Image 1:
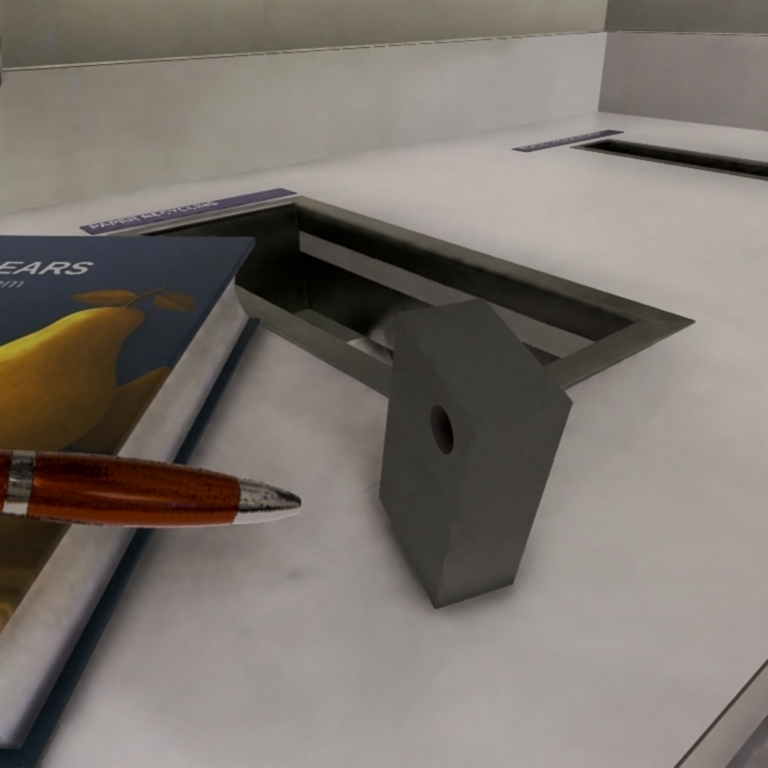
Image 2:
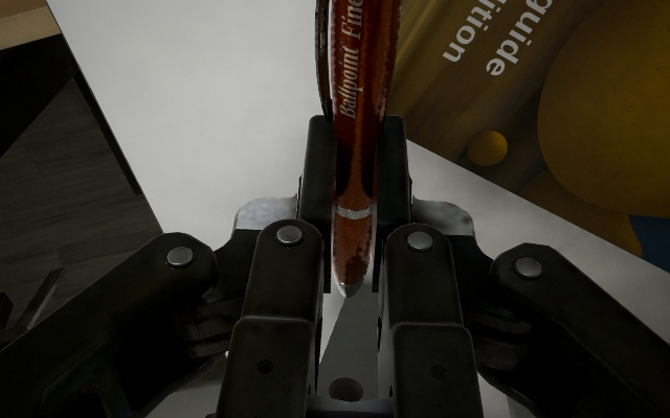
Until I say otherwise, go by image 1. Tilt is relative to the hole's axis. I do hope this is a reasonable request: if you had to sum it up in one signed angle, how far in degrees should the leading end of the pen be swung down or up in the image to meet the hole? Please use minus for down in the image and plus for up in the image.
+17°
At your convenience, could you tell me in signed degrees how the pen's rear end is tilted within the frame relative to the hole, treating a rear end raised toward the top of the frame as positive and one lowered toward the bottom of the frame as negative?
+17°
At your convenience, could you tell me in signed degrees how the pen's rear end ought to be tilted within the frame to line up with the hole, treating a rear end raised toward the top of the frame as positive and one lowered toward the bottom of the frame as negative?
-17°
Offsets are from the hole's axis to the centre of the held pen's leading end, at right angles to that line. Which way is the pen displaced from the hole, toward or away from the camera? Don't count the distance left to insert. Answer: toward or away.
away
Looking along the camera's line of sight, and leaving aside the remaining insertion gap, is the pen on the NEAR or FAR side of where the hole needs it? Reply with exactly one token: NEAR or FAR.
FAR
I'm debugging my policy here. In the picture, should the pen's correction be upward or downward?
Upward
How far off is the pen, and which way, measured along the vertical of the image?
9 mm toward the bottom
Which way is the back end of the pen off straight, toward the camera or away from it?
Toward the camera, by 14°.
